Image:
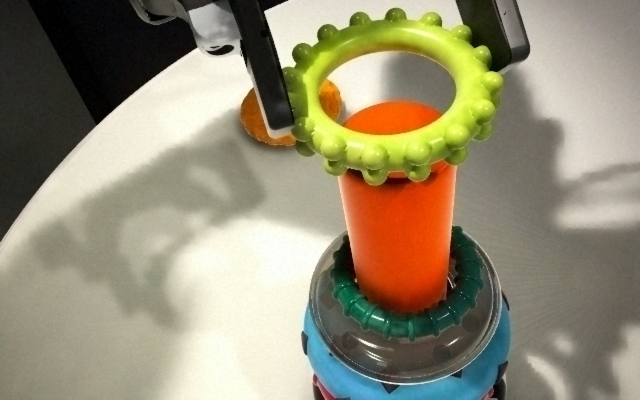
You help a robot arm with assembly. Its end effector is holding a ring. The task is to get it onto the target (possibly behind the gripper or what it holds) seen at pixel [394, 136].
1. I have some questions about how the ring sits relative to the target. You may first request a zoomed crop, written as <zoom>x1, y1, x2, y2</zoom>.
<zoom>260, 0, 580, 320</zoom>
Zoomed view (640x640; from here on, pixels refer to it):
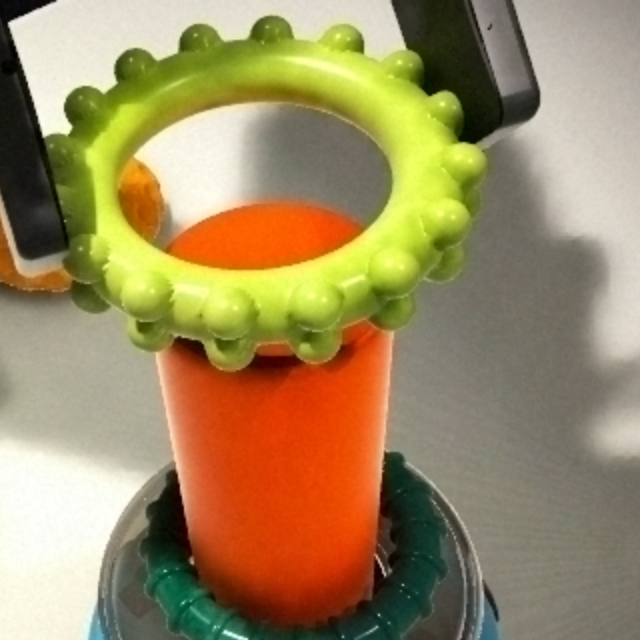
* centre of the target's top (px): [268, 272]
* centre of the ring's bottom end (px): [253, 214]
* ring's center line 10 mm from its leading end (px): [252, 166]
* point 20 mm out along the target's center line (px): [263, 171]
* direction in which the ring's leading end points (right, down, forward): [0.11, 0.60, 0.79]
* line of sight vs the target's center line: 48°
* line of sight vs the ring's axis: 46°
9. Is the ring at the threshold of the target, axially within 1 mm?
no
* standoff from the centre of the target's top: 8.4 mm
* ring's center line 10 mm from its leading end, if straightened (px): [250, 163]
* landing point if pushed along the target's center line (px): [256, 254]
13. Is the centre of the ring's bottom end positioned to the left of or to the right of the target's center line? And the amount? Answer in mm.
left, 1.8 mm
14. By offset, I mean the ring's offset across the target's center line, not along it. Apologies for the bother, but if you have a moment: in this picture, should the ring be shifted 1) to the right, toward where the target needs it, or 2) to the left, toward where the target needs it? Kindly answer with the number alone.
1
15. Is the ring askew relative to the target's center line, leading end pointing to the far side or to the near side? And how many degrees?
far side, 4°
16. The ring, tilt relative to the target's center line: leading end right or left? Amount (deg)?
left, 1°
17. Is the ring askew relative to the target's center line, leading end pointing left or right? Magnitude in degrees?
left, 1°
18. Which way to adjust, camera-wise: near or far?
Near.
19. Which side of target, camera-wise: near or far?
Far.
